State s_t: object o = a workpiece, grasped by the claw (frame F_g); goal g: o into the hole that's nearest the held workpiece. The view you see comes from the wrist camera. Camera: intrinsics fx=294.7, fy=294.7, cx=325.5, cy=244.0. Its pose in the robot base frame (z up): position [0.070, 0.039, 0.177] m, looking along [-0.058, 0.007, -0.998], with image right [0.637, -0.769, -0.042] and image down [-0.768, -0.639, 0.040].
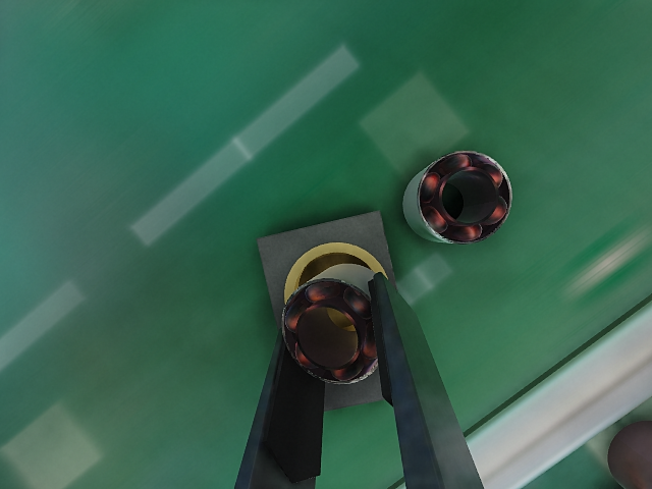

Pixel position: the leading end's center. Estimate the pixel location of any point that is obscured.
x=350, y=306
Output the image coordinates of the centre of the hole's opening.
x=337, y=295
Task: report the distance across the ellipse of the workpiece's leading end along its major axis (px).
90 px
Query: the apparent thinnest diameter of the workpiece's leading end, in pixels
81 px
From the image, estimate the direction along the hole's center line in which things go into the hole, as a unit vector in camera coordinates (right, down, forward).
[0.04, -0.04, 1.00]
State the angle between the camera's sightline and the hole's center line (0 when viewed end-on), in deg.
12 degrees
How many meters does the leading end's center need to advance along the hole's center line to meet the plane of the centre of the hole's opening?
Unclear from nearly end-on: roughly 0.0010 to 0.0180 m. A side view would settle it.
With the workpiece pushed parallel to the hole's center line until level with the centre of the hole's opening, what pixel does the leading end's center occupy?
x=349, y=303
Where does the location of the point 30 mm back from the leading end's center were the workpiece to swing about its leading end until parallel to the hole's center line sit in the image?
x=353, y=325
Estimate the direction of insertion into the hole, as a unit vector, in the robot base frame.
[0.00, 0.00, -1.00]
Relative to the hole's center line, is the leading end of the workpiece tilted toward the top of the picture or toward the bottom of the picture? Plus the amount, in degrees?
Up, 5 degrees
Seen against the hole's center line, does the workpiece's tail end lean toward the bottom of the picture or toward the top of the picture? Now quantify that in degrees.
Down, 5 degrees
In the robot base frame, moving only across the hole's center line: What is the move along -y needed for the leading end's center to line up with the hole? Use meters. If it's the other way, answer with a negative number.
-0.0078
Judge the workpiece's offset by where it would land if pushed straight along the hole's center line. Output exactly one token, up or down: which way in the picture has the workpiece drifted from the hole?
down
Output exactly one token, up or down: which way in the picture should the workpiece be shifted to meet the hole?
up
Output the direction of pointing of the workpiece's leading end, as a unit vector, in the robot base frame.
[0.25, -0.16, -0.96]
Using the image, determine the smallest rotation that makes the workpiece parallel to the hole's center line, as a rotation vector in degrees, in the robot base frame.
[9, 15, 0]
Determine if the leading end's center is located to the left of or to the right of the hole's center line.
Right
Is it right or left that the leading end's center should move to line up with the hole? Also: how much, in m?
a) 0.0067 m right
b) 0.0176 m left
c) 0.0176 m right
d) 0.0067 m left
d
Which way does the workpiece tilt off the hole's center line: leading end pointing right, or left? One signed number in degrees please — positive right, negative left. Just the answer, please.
+16
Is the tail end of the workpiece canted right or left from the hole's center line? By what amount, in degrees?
Left, 16 degrees
